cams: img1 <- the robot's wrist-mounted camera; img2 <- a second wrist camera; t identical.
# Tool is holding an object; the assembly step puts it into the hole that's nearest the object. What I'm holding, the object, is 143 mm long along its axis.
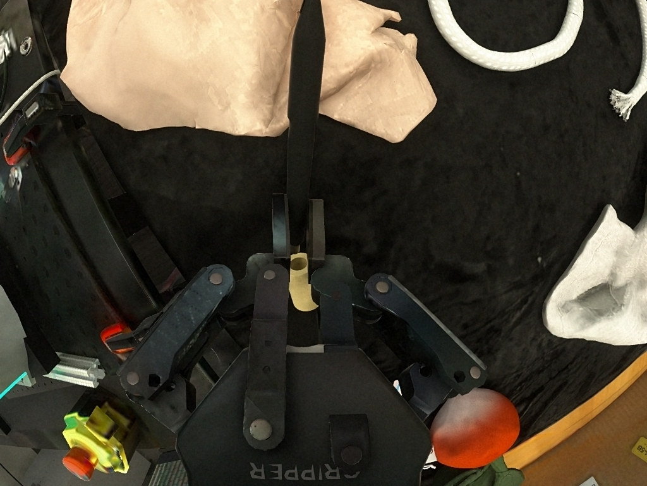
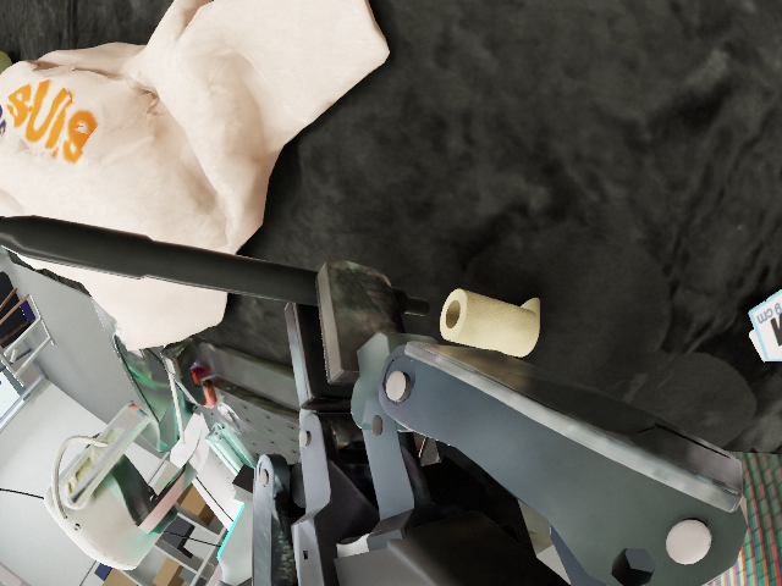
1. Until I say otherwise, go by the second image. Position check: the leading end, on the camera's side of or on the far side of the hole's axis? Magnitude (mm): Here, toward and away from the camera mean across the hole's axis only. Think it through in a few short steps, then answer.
The second image: leading end at (423, 307), hole at (452, 314)
The first image: leading end at (294, 249), hole at (298, 263)
Let g be the gap along the axis, d the offset away from the second image's camera, and s the offset downward in the second image
s ≈ 0.4 mm
In the second image it looks 10.8 mm out along the axis: 0.89 g + 0.45 d = 10.8
In the first image it looks -0.1 mm across the axis (right is positive): -0.53 d - 0.85 s = -0.1
Solving: g = 12.4 mm, d = -0.5 mm
Answer: 0.5 mm to the camera's side

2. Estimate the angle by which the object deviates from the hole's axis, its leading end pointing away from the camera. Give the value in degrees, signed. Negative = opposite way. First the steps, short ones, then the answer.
If it were straight, the object would be seen about 68° from end-on
It's seen about 46° from end-on
Its back end leans 68 - 46 = 22° towards the camera, so its leading end points away from the camera
Answer: +22

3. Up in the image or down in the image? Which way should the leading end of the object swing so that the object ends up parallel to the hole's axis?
down
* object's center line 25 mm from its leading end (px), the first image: (295, 225)
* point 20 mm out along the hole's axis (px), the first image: (292, 238)
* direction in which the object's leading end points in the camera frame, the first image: [-0.10, 0.51, 0.85]
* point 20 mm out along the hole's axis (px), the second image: (404, 301)
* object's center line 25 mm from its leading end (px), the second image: (368, 298)
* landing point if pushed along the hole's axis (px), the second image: (452, 315)
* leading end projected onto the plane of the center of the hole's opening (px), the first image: (298, 264)

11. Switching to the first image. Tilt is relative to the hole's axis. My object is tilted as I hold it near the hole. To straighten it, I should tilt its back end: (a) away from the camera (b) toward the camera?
a
